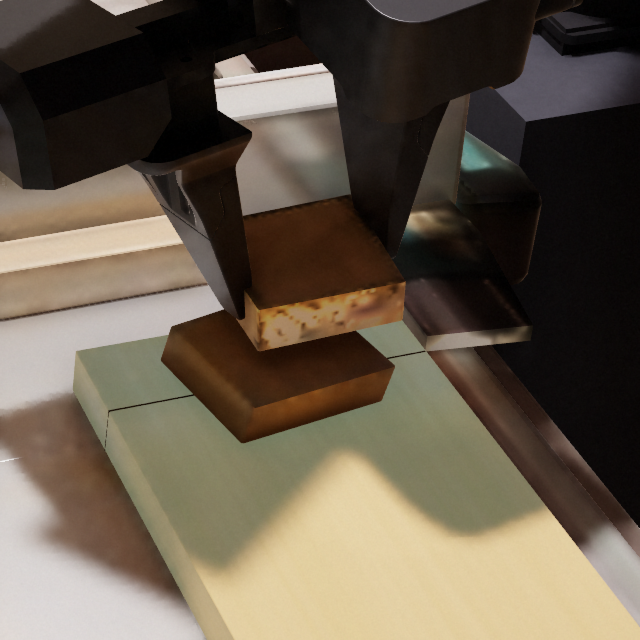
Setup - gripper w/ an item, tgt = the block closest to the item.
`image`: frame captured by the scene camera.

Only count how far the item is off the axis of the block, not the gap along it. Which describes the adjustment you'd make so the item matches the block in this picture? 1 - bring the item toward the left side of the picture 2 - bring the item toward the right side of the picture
1
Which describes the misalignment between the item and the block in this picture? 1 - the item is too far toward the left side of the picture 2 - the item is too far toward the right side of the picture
2
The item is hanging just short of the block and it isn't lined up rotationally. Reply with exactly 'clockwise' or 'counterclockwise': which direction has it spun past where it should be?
clockwise
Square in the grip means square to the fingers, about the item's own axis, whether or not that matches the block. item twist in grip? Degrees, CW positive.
+14.6°
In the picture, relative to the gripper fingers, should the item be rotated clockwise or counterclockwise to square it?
It should be rotated counterclockwise.
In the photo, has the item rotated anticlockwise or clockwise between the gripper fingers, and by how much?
It has rotated 14.6° clockwise between the fingers.
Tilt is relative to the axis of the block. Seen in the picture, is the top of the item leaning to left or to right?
left
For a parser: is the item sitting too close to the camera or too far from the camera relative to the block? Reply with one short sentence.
It is too far from the camera.
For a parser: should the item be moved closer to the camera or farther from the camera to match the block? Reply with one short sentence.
It should be moved closer to the camera.
